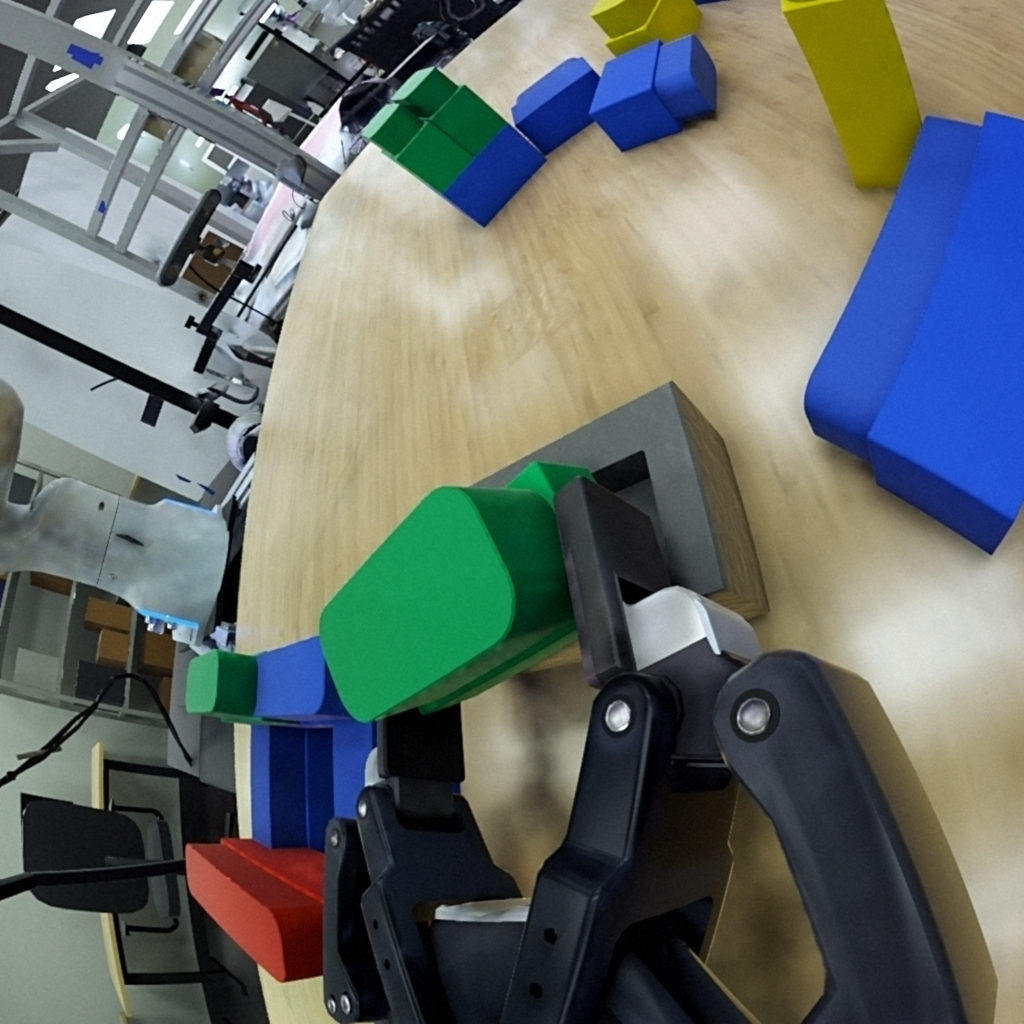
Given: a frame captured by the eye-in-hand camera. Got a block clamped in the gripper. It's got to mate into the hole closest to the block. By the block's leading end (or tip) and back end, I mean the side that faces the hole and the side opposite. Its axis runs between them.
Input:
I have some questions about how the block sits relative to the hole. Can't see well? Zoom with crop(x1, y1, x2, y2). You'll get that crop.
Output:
crop(240, 240, 780, 780)
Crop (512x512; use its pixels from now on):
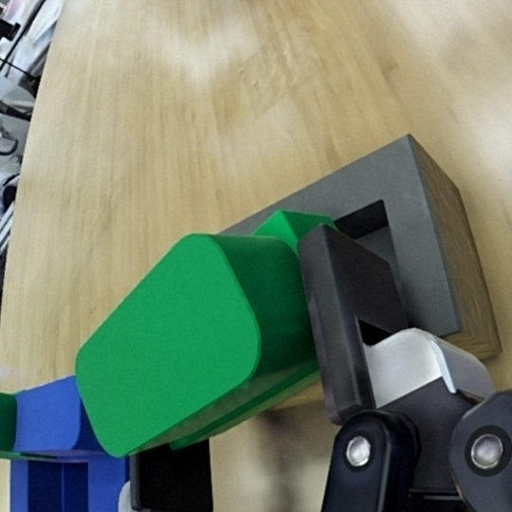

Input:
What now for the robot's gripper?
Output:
Swing the block's back end 16 degrees up in the image and 7 degrees farther from the camera, pivoting on its leading end. Twist it 13 degrees clockwise, as seen from its back end. Move the block 12.9 mm up in the image and 5.5 mm farther from the camera. Then guide it straight in.

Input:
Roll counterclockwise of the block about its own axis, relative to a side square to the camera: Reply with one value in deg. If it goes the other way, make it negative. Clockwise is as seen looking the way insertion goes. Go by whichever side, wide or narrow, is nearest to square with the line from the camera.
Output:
18
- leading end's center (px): [269, 337]
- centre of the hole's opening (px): [293, 294]
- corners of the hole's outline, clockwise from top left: [211, 277], [383, 198], [408, 316], [215, 374]
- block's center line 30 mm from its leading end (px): [180, 356]
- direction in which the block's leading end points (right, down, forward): [0.64, -0.01, 0.77]
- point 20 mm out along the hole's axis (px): [243, 275]
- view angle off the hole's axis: 41 degrees
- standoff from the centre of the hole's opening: 9.9 mm
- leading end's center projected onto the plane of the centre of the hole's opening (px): [293, 343]
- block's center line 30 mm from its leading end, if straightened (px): [177, 312]
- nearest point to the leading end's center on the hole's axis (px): [269, 285]
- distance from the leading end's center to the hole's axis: 14.1 mm
